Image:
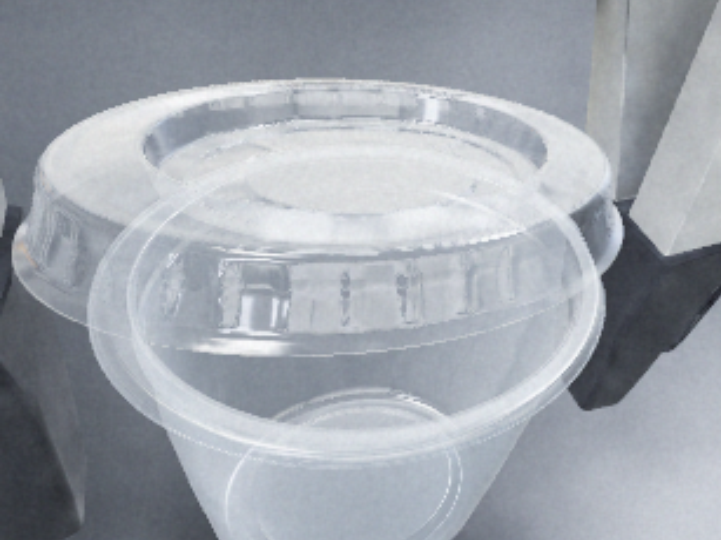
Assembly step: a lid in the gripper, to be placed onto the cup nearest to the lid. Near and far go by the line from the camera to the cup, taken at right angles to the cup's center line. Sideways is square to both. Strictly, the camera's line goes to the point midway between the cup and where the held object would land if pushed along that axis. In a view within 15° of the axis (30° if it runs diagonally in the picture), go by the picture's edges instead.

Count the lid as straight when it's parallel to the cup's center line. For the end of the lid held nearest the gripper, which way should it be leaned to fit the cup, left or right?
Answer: right
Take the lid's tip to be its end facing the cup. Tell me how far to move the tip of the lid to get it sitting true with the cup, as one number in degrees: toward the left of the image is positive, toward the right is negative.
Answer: 4°
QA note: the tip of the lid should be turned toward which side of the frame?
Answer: Left
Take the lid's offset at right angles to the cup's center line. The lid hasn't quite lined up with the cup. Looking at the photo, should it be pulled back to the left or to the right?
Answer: It should be pulled back to the right.
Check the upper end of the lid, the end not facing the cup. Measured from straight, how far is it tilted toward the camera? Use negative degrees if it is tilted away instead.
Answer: -16°
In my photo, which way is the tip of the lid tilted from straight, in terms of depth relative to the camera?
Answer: Toward the camera
